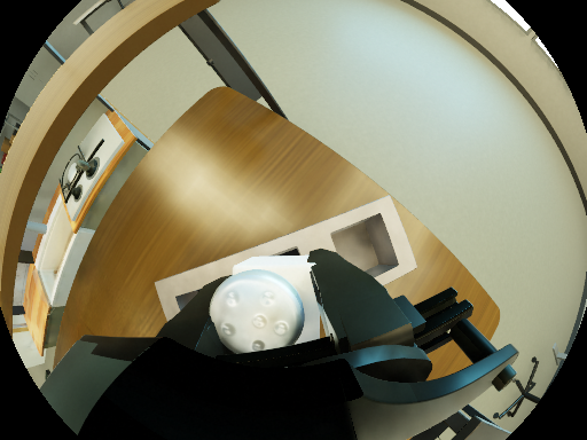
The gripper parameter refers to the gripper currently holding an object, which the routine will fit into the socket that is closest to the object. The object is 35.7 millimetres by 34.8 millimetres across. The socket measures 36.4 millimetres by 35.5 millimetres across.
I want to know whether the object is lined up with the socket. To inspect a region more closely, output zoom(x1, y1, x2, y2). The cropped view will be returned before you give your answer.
zoom(200, 230, 360, 390)
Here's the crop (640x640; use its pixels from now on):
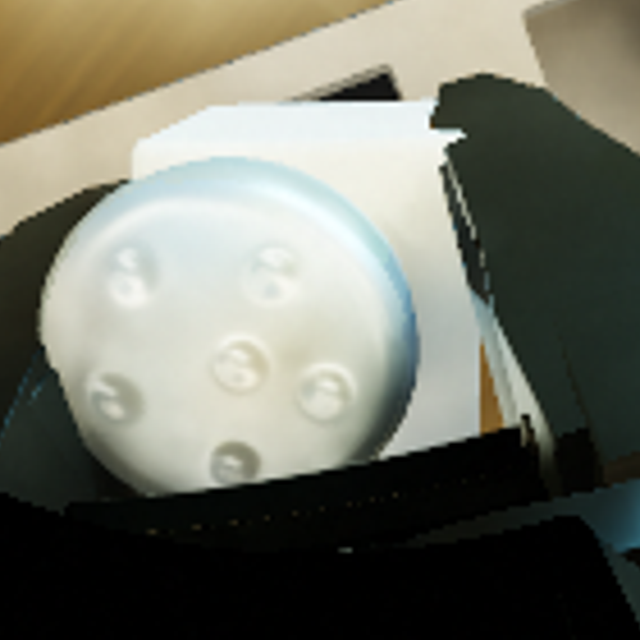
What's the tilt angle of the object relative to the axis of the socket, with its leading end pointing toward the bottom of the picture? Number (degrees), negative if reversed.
-0.9
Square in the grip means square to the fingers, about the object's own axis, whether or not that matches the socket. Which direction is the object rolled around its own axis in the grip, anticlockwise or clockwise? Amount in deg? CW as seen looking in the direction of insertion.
13.3 degrees clockwise
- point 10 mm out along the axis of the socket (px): [309, 229]
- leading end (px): [329, 224]
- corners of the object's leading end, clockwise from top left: [203, 105], [450, 99], [456, 336], [212, 339]
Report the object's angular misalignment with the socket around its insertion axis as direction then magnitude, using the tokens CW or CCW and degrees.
CW 18.9
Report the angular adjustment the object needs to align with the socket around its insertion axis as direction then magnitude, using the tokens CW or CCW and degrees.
CCW 18.9
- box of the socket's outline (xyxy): [159, 61, 475, 367]
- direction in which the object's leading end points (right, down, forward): [0.00, 0.16, 0.99]
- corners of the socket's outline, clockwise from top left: [159, 145], [389, 61], [475, 287], [244, 367]
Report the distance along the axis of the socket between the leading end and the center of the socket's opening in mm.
Unclear when looking along the axis: about 0 to 12 mm. A look from the side would settle it.
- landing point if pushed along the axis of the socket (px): [330, 223]
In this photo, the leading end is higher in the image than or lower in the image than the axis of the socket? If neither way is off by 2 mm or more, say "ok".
ok
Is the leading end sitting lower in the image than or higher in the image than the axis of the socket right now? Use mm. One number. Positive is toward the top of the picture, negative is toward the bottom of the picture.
-0.6
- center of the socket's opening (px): [315, 219]
